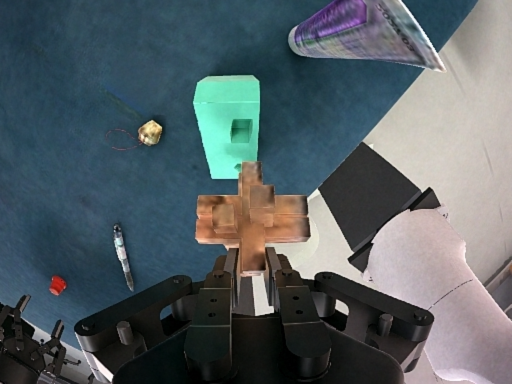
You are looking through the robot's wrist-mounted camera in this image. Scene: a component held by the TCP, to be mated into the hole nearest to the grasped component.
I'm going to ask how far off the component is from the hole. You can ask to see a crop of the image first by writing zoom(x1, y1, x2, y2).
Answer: zoom(140, 100, 350, 310)
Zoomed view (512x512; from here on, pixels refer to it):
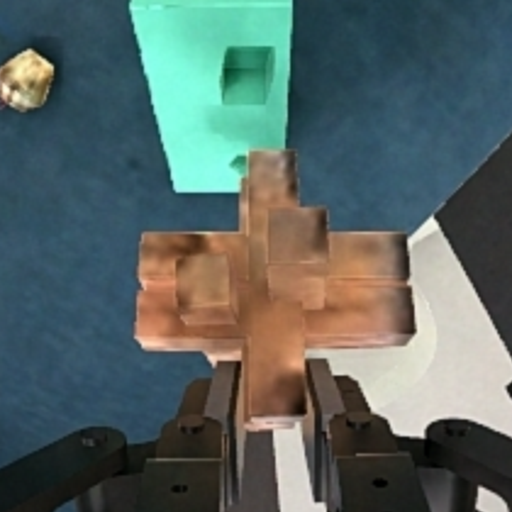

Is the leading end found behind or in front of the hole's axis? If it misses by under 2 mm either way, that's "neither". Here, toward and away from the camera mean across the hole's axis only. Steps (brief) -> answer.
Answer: Leading end at (267, 173), hole at (246, 77)
Gap along the axis ≈ 29.0 mm
Pushed straight in, it lands at (266, 96)
Its miss has a component of 18.7 px away from the viewer
Scale that way ≈ 1.97 px/mm
Offset = 18.7 / 1.97 = 9.5 mm
So: Behind

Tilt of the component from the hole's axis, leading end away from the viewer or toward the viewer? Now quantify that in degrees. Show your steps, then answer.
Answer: If it were straight, the component would be seen about 59° from end-on
It's seen about 59° from end-on
Its back end leans 59 - 59 = 0°
So: 0°

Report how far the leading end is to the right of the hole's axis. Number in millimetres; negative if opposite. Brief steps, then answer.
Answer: Leading end at (267, 173), hole at (246, 77)
Gap along the axis ≈ 29.0 mm
Pushed straight in, it lands at (266, 96)
Its miss has a component of 19.8 px to the right
Scale that way ≈ 3.17 px/mm
Offset = 19.8 / 3.17 = 6.2 mm
So: 6.2
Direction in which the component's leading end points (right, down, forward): [-0.02, -0.90, 0.44]
